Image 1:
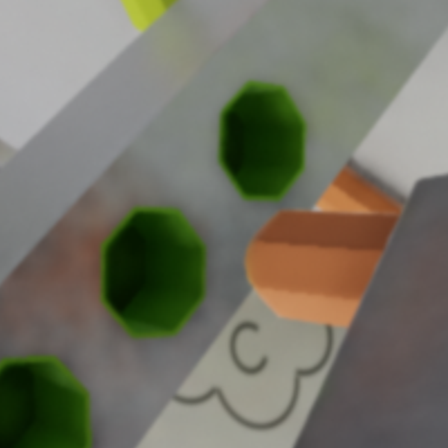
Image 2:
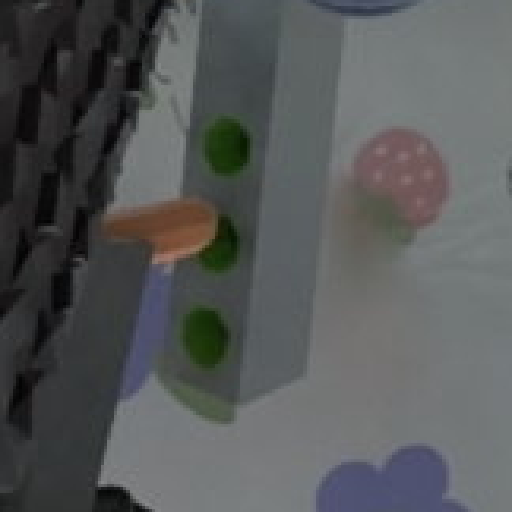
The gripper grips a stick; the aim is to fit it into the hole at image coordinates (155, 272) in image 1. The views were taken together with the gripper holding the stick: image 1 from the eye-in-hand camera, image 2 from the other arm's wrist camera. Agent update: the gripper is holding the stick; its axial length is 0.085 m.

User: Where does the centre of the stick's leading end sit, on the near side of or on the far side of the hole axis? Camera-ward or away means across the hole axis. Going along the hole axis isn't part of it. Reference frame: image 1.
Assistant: Far side
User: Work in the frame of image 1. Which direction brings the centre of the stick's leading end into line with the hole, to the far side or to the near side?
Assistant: Near side
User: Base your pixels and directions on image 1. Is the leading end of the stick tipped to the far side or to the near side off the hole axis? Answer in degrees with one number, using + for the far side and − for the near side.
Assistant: 0
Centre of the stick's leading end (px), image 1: [269, 260]
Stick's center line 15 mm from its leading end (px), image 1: [334, 267]
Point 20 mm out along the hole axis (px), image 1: [231, 285]
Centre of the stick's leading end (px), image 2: [206, 221]
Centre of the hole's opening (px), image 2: [215, 242]
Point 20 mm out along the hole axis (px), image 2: [174, 253]
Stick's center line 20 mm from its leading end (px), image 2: [162, 231]
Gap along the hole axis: 13.9 mm
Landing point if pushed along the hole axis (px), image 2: [234, 214]
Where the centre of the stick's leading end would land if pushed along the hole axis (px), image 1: [216, 253]
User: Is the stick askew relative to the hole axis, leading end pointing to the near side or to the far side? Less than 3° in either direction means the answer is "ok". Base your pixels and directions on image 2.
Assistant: ok
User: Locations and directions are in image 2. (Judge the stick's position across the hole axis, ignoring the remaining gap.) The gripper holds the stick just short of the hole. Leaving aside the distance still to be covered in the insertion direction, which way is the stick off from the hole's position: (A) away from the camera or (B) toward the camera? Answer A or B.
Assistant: B
